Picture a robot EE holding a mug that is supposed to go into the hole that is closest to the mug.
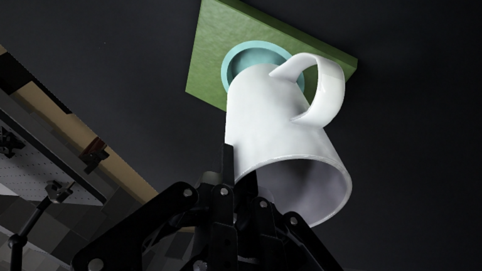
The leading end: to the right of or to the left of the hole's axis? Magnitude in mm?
6.7 mm right

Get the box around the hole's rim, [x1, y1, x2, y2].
[226, 47, 297, 111]

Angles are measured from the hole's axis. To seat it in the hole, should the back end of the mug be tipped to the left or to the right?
left

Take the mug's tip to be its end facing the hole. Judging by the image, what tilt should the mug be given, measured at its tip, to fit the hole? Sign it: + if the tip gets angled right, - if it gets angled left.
20°

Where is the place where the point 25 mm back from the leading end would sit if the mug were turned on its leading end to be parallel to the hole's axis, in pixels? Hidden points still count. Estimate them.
(254,110)

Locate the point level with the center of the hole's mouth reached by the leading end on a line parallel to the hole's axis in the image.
(266,86)

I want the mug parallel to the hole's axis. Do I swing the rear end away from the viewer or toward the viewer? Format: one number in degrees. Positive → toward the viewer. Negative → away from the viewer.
-14

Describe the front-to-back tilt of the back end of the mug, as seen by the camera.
Leaning toward the camera

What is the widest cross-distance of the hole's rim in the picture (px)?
73

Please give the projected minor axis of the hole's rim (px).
61

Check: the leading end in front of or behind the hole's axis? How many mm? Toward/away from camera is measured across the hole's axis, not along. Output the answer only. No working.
1.3 mm behind

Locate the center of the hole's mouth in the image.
(260,82)

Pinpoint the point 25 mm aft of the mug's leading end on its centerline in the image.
(265,109)

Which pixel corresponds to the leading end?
(261,94)
